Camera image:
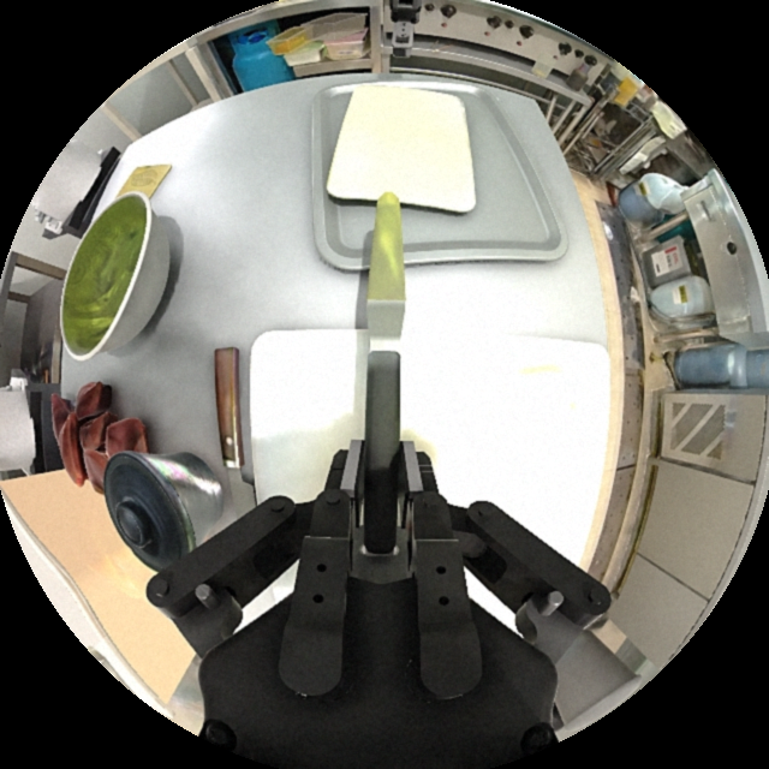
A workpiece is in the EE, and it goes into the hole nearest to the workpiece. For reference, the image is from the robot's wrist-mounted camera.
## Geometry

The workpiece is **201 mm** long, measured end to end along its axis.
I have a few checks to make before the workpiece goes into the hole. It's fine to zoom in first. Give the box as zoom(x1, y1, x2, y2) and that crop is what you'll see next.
zoom(320, 440, 500, 620)
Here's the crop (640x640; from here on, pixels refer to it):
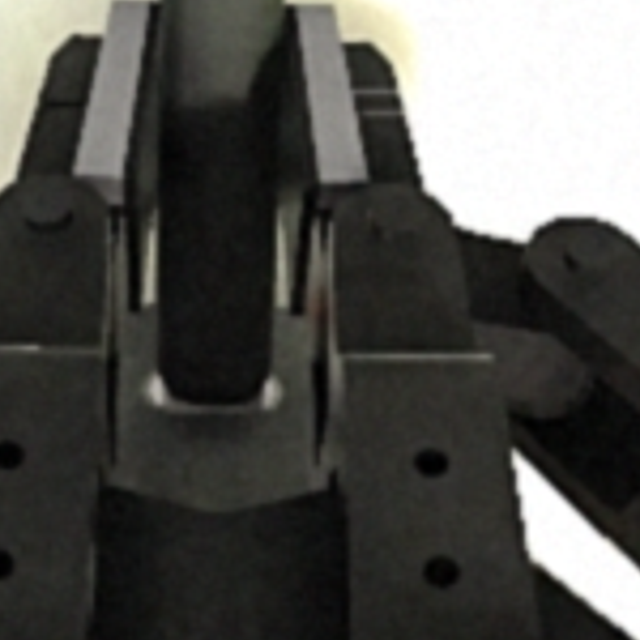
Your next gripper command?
Move the workpiece 4.2 mm farther from the camera. Then push it straight in.
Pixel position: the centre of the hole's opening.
x=212, y=389
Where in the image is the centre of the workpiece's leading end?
x=213, y=394
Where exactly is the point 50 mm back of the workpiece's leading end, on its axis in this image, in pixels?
x=220, y=85
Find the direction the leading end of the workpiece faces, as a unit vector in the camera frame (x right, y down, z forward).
[-0.02, 1.00, 0.01]
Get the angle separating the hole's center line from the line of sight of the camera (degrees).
55 degrees
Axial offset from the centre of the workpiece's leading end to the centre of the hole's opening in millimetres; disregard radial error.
2.0 mm
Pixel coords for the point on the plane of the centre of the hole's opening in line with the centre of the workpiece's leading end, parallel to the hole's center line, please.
x=212, y=405
